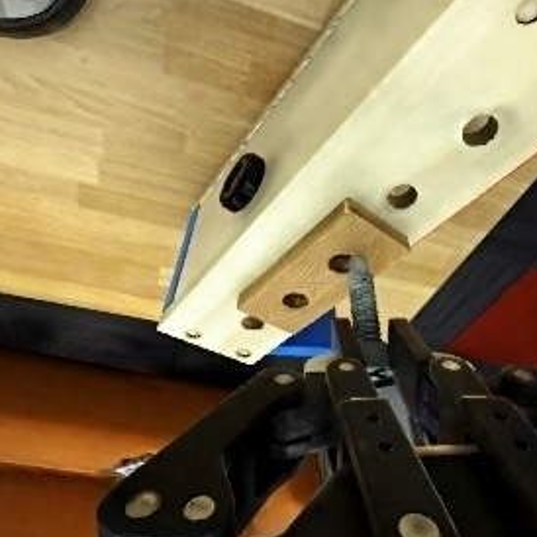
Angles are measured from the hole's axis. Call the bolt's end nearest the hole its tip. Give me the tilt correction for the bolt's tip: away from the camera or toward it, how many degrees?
Away from the camera, 11°
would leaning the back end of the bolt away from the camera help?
no
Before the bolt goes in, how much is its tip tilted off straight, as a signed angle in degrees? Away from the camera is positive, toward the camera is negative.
-11°
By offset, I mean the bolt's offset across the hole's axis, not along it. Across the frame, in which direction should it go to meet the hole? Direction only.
left
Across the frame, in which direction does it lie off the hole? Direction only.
right
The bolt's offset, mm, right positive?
8 mm
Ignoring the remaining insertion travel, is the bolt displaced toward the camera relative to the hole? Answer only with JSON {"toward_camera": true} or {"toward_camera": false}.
{"toward_camera": true}
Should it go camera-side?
No.
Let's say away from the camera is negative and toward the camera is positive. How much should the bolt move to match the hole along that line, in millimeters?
-7 mm
